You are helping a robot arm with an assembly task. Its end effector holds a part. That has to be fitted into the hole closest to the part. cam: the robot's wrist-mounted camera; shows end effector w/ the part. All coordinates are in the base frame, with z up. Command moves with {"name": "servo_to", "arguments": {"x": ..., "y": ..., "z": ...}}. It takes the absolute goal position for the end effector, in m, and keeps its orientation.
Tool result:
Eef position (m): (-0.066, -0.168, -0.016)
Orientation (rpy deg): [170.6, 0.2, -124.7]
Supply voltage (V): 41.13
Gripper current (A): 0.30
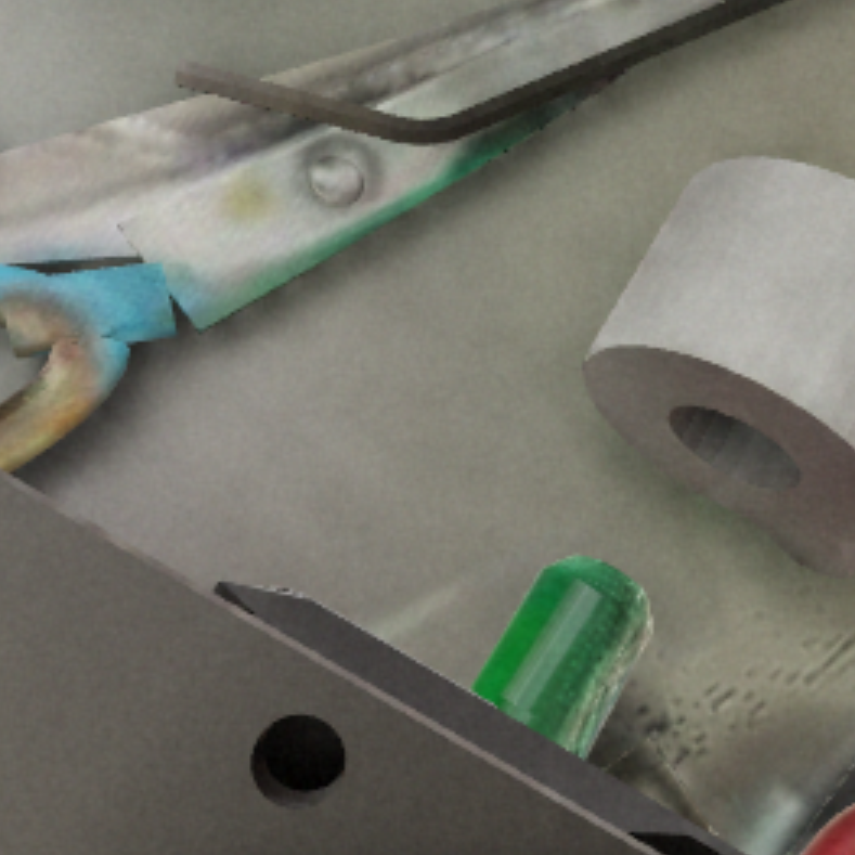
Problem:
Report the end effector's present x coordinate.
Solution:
-0.066 m
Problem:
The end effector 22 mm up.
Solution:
{"name": "servo_to", "arguments": {"x": -0.066, "y": -0.168, "z": 0.006}}
